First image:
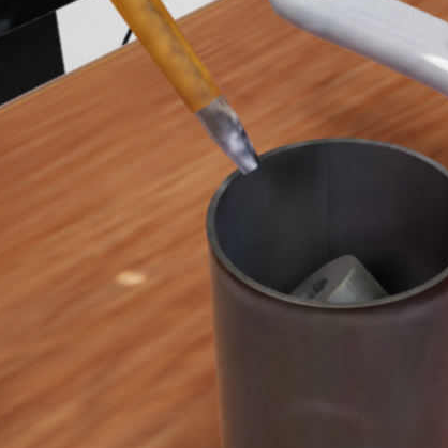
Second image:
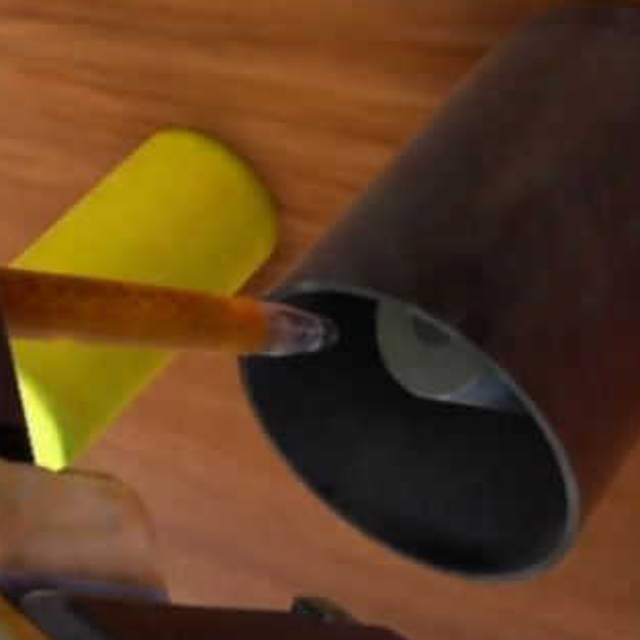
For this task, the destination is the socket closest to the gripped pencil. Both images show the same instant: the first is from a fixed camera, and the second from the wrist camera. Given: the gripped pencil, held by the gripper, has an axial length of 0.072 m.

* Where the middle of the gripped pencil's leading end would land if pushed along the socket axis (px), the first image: [340, 268]
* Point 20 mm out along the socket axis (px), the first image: [231, 203]
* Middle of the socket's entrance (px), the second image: [434, 318]
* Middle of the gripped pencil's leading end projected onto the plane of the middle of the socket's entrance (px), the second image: [462, 358]
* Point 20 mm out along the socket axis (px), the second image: [314, 294]

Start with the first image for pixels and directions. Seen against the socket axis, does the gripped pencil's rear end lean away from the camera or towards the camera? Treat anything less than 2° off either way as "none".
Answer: none
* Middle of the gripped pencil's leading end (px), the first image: [252, 168]
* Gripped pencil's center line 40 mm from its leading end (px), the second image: [47, 307]
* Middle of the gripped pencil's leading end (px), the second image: [326, 334]
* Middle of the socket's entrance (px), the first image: [311, 292]

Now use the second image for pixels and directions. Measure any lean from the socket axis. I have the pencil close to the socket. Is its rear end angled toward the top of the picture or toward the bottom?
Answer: Bottom
